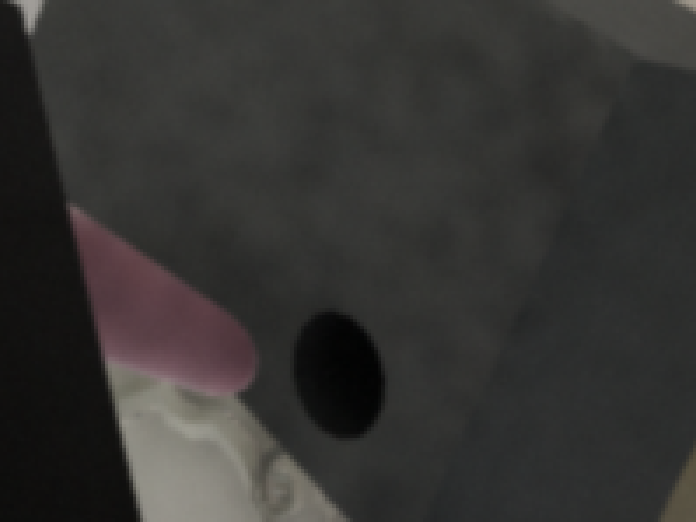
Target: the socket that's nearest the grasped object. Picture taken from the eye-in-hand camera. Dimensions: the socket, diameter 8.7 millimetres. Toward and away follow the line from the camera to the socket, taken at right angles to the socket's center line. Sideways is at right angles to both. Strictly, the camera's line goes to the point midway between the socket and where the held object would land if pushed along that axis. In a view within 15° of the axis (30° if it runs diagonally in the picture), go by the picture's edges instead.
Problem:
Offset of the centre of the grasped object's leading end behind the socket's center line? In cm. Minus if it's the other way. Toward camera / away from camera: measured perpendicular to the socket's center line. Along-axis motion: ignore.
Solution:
-0.03

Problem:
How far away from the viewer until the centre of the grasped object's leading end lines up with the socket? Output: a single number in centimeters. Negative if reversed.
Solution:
0.03
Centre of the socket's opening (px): [337, 374]
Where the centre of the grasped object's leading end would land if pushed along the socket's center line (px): [340, 370]

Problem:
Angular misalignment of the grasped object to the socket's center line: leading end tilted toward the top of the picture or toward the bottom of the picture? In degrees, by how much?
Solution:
Down, 11 degrees

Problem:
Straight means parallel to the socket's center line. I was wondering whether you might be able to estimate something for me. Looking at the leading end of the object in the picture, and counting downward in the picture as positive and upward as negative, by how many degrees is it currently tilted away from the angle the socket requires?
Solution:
+11°

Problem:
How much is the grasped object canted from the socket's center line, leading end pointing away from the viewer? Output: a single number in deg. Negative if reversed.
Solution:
15
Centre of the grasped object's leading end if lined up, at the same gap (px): [232, 367]
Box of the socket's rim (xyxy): [293, 312, 384, 439]
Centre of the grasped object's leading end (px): [235, 363]
